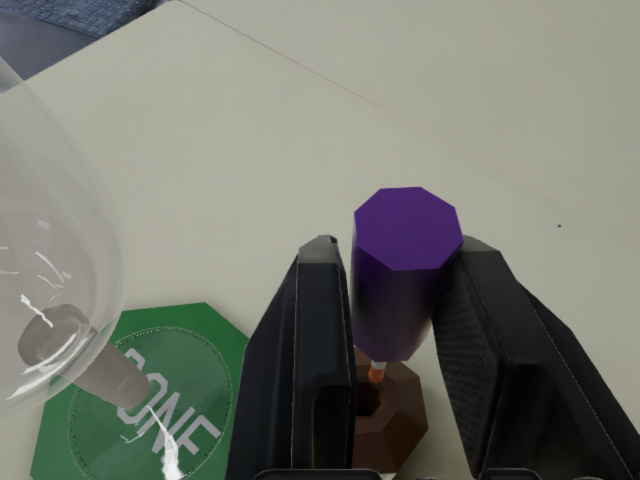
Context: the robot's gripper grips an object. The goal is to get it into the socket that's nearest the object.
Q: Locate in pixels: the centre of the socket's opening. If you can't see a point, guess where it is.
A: [363, 397]
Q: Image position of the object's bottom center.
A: [375, 377]
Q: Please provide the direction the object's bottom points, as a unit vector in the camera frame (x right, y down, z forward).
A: [0.02, 0.58, 0.81]
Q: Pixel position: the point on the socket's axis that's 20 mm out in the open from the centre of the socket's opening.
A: [366, 380]
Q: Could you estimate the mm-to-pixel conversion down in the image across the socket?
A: 3.1
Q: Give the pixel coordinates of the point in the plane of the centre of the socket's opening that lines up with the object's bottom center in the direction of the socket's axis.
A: [372, 392]
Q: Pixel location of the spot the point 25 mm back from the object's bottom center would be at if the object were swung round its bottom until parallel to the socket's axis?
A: [381, 349]
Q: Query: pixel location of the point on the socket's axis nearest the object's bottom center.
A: [365, 382]
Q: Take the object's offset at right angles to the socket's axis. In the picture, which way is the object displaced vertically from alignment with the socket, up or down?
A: Up
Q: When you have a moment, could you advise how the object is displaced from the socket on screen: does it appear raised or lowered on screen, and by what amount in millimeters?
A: Raised, 1.6 mm
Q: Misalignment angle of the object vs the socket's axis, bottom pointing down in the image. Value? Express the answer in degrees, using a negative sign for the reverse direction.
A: 3
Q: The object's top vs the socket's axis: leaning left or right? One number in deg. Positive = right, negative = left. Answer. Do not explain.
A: 1
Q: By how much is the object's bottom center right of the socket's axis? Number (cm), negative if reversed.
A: 0.30
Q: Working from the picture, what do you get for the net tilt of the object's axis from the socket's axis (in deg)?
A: 3
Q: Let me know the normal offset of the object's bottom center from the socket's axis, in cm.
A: 0.34
